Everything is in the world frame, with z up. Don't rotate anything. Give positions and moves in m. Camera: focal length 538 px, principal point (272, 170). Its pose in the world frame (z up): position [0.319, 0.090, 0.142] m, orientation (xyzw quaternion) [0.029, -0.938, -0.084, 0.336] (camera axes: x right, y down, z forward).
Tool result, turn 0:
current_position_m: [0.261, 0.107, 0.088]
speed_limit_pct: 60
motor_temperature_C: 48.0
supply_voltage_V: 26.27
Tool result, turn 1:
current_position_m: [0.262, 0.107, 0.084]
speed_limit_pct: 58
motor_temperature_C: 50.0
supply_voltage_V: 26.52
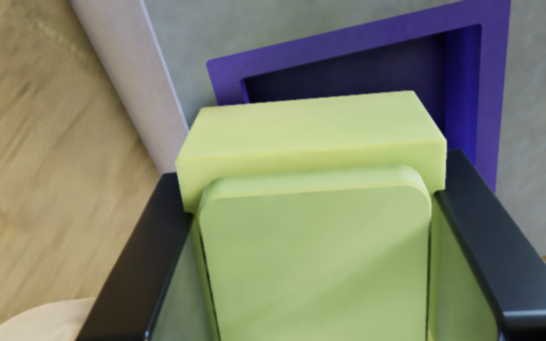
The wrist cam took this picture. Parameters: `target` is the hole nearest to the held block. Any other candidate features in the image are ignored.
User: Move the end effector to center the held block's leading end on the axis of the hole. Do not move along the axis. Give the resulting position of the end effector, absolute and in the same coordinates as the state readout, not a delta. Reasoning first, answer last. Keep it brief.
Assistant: Now at [0.262, 0.107, 0.084]
Move by [-0.007, -0.005, 0.007]
x: 0.262 - 0.007 = 0.255
y: 0.107 - 0.005 = 0.102
z: 0.084 + 0.007 = 0.091
=> [0.255, 0.102, 0.091]
